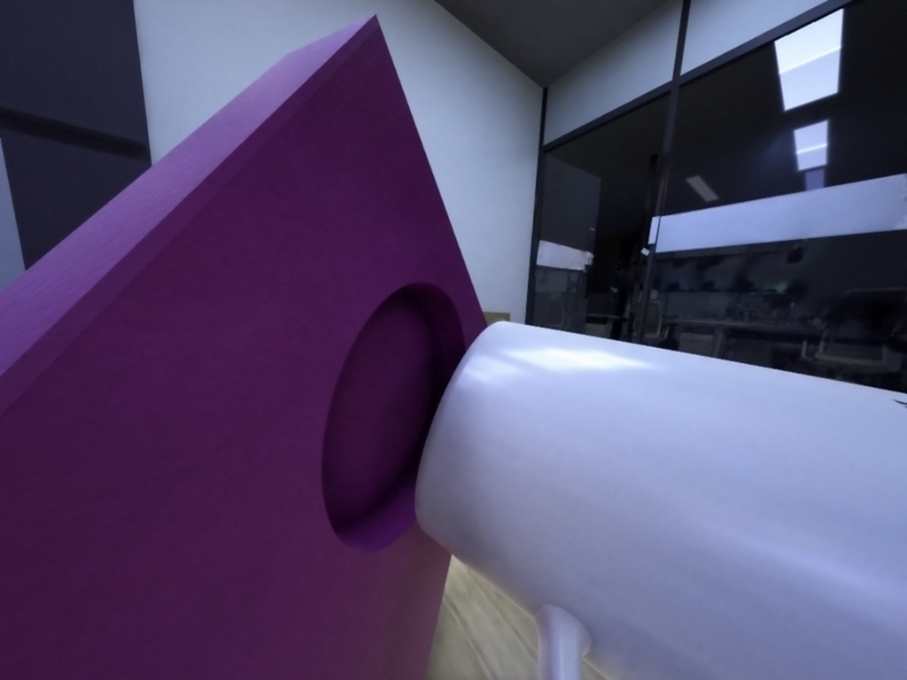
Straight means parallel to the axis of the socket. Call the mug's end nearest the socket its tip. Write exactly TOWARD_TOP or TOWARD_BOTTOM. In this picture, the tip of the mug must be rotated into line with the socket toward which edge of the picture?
TOWARD_BOTTOM
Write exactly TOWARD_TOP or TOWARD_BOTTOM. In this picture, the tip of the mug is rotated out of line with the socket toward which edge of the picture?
TOWARD_TOP
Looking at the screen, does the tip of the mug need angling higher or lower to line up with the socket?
Lower
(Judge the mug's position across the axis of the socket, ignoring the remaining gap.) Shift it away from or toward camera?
Toward
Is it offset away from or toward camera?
Away
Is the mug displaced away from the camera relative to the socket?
Yes
